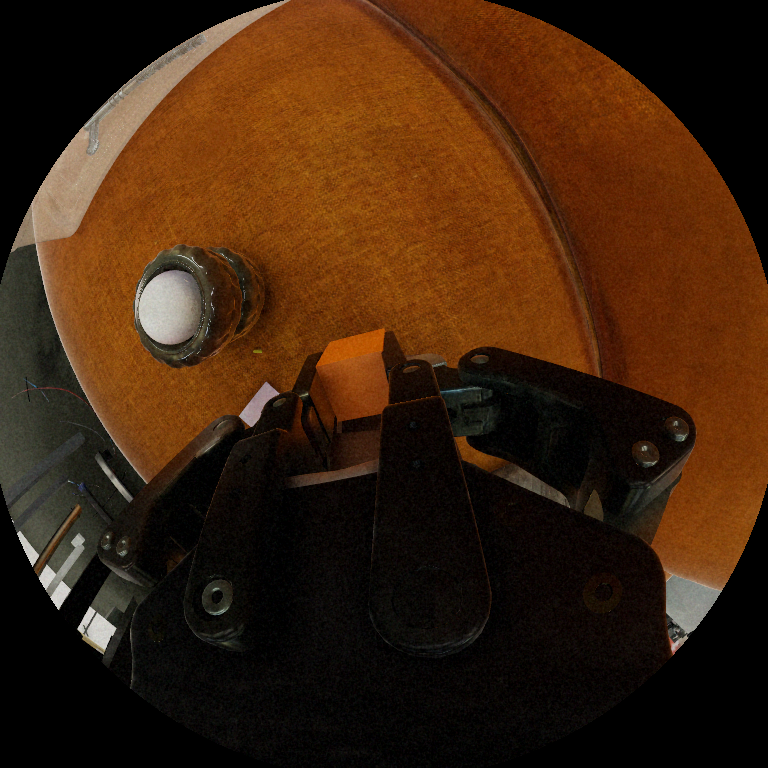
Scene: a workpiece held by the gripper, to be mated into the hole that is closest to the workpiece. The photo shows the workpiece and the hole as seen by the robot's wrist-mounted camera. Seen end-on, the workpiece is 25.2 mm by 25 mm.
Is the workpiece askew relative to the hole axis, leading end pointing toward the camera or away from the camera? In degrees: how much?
toward, 9.7 deg
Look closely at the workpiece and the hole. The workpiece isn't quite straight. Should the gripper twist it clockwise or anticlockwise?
anticlockwise
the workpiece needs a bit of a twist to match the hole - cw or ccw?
ccw
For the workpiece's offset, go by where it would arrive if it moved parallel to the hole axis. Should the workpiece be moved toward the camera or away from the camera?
away from the camera
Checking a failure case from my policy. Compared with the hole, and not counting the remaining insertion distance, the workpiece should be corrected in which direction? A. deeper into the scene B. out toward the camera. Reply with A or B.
A
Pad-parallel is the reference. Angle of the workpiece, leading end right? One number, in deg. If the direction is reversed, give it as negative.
0.7
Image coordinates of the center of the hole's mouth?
(370, 406)
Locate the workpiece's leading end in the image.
(370, 399)
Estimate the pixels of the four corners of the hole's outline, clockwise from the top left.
(338, 388), (397, 383), (408, 427), (336, 433)
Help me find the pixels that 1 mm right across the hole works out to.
2.2
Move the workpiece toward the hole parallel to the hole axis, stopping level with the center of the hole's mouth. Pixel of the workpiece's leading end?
(371, 409)
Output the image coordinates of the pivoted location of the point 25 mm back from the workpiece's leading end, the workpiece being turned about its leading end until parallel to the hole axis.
(366, 348)
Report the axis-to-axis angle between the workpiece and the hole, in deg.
15.6 deg
